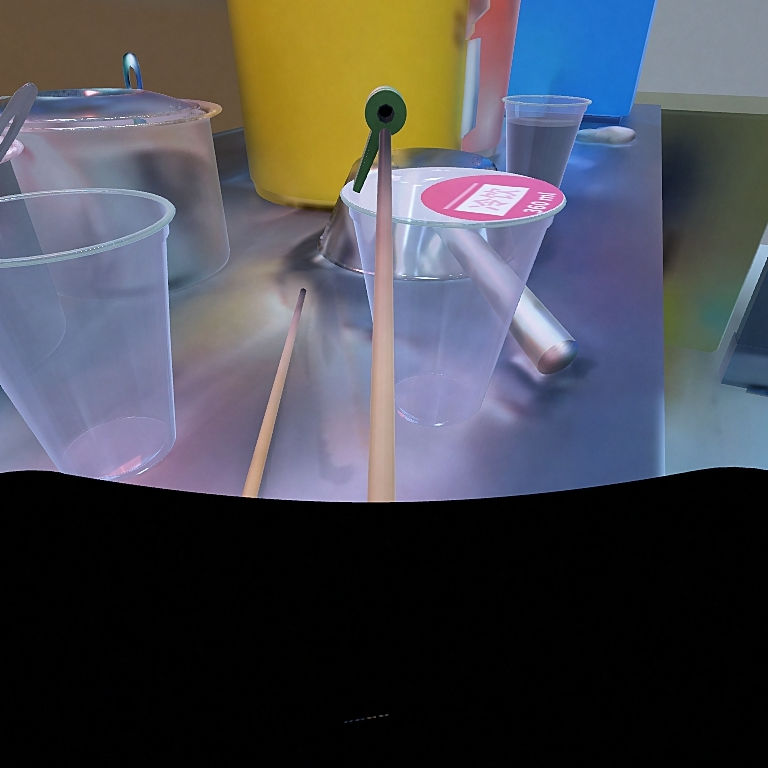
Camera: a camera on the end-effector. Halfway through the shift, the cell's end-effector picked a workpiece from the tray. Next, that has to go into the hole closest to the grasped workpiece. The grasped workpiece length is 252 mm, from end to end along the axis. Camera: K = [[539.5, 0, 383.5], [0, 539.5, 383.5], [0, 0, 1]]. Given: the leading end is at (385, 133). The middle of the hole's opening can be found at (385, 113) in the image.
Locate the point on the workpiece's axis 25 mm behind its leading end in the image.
(384, 169)
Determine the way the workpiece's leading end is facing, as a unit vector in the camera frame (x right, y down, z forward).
[0.01, -0.80, 0.60]
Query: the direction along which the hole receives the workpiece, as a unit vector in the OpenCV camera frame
[-0.01, -0.55, 0.84]
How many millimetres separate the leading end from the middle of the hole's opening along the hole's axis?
Can't tell exactly from nearly end-on: probably 0 to 17 mm. A side view would help.
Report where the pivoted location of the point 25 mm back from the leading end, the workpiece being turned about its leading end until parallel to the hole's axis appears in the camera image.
(386, 145)
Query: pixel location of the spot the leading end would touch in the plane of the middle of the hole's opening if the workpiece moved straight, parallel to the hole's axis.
(384, 128)
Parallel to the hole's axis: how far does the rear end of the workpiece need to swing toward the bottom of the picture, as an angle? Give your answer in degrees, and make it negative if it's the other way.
-20
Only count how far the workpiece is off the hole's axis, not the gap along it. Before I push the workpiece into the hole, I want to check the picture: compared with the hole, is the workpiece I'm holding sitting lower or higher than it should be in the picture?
lower
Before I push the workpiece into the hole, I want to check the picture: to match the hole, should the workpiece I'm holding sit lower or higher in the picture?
higher
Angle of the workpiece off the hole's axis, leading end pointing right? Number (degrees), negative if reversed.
1
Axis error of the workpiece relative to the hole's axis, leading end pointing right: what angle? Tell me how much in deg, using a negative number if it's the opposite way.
1
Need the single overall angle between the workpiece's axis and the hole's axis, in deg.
20
